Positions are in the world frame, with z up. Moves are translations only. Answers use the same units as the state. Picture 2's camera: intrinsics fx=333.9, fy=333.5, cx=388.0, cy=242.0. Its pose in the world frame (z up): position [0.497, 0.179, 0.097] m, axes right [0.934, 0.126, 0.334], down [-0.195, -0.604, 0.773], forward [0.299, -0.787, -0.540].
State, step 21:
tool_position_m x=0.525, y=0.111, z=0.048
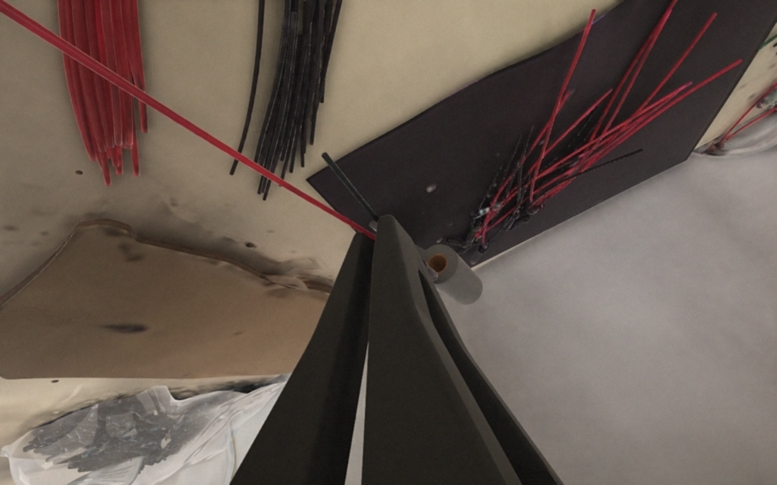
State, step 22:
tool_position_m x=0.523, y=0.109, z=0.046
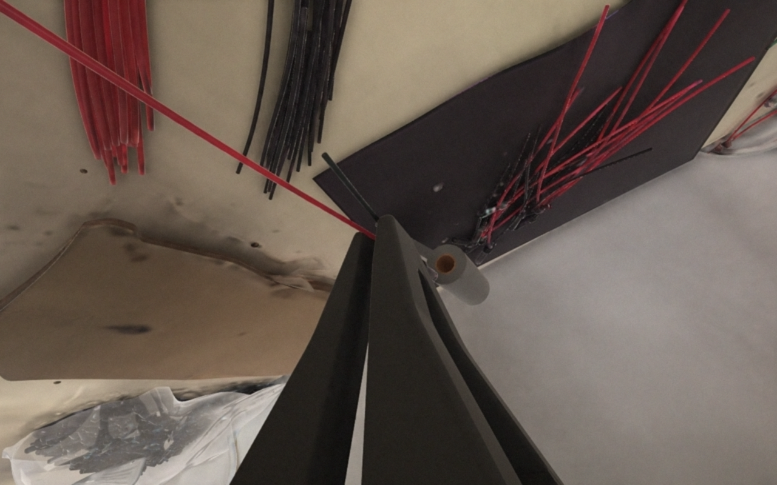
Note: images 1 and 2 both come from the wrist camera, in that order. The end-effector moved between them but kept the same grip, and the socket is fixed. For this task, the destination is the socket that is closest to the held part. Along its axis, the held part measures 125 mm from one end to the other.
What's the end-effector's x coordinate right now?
0.523

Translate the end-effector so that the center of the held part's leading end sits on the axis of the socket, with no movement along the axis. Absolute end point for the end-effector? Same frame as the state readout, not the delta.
x=0.526, y=0.112, z=0.039
